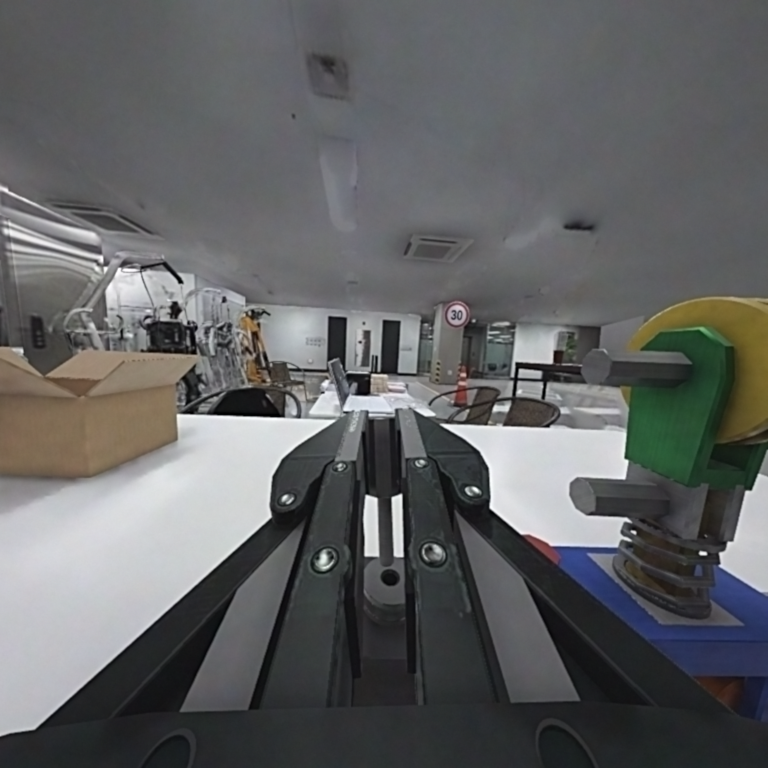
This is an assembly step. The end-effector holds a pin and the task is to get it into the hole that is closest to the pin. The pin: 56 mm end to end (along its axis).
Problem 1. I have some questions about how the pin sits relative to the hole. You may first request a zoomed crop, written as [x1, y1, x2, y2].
[270, 460, 500, 690]
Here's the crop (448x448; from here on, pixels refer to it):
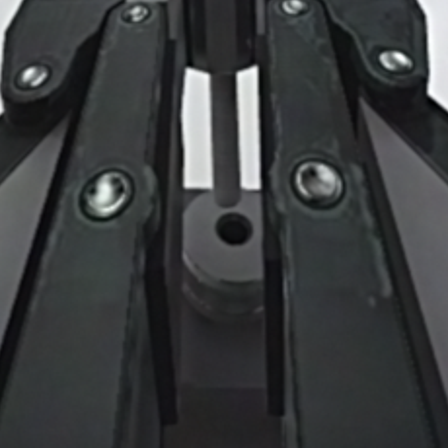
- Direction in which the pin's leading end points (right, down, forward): [0.04, 0.99, -0.16]
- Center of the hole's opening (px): (234, 228)
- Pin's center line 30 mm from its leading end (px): (222, 44)
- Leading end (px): (227, 202)
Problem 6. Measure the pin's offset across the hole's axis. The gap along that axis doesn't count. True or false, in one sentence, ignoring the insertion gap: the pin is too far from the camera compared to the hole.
False, it is not too far from the camera.
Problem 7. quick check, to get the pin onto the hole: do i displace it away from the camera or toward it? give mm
away from the camera, 9.3 mm
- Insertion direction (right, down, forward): [-0.05, 0.99, 0.12]
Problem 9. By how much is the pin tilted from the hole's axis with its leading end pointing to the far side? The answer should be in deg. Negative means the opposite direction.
-16
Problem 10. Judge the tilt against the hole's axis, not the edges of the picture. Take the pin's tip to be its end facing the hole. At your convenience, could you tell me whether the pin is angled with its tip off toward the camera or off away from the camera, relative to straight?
Toward
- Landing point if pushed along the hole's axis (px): (223, 268)
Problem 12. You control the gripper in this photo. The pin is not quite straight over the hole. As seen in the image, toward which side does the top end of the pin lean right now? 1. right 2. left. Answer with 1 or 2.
2
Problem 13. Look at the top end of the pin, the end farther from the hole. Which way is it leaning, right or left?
Left
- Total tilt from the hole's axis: 17°
